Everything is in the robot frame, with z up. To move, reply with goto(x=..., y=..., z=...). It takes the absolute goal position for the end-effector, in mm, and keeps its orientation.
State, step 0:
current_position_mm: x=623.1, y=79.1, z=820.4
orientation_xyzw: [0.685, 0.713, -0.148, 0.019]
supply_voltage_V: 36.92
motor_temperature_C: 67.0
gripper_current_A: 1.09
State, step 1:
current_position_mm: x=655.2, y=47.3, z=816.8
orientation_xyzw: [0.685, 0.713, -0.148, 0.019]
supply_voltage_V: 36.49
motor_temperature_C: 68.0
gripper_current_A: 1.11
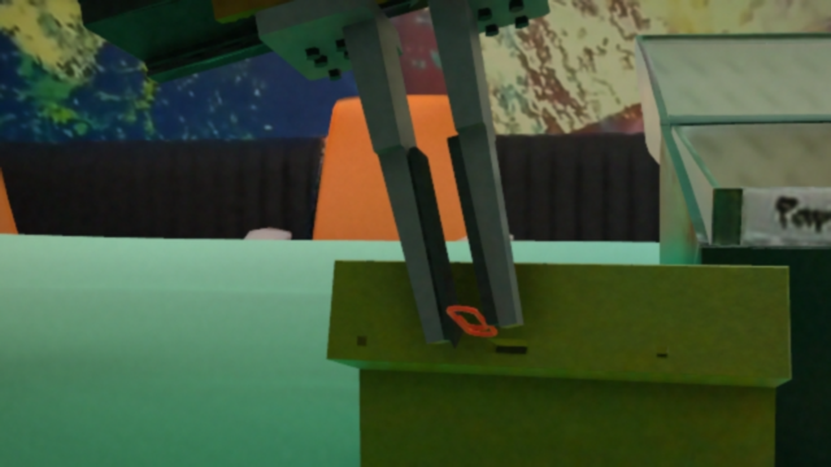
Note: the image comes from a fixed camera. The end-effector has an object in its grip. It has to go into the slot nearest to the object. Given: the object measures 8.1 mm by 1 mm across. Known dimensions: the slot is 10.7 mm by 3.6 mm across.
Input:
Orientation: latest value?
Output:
[0.685, 0.713, -0.148, 0.019]
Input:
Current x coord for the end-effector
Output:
655.2
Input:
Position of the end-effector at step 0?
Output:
x=623.1, y=79.1, z=820.4
